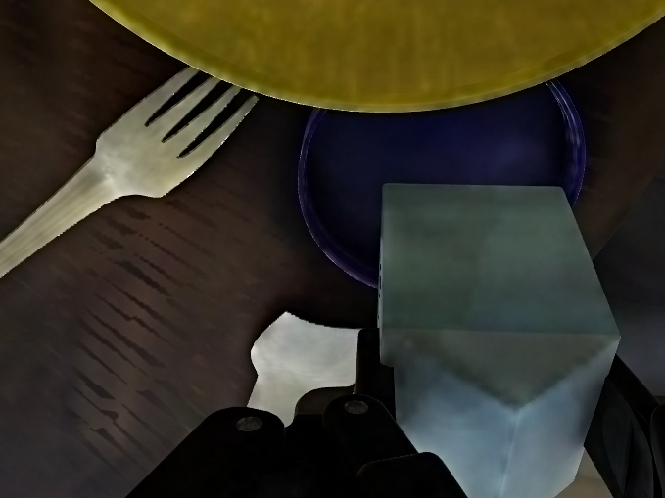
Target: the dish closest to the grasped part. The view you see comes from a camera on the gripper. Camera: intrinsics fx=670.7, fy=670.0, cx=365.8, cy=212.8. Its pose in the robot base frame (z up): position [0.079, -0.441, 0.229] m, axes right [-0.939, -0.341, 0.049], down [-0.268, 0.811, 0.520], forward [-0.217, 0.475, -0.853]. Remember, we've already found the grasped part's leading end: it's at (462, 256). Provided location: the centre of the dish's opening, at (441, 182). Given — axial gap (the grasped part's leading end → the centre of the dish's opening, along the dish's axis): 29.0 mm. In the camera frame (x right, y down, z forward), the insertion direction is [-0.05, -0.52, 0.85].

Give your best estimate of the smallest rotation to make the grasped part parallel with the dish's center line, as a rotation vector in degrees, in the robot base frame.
[6, -3, 0]
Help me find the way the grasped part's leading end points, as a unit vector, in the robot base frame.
[-0.06, -0.10, -0.99]
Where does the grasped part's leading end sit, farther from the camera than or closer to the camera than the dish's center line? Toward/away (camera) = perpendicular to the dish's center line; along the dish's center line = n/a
farther
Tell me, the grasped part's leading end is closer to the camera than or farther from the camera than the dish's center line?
farther
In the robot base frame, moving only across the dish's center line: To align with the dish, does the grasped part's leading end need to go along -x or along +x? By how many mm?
5.0 mm +x
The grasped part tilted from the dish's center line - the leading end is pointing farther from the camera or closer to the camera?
closer
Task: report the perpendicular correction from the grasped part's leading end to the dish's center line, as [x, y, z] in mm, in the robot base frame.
[5.0, -7.0, 0.0]
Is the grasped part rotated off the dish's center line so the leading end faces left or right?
right
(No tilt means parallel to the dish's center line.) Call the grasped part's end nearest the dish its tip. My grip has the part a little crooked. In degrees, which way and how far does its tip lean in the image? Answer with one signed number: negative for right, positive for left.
-6°
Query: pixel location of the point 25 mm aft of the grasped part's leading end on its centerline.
(470, 318)
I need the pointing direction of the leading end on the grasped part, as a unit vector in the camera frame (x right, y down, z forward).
[0.04, -0.58, 0.81]
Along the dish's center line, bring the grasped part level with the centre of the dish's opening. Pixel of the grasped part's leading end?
(447, 205)
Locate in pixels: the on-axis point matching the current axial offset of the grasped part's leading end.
(456, 232)
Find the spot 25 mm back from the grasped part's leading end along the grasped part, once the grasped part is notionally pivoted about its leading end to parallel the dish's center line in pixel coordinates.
(479, 312)
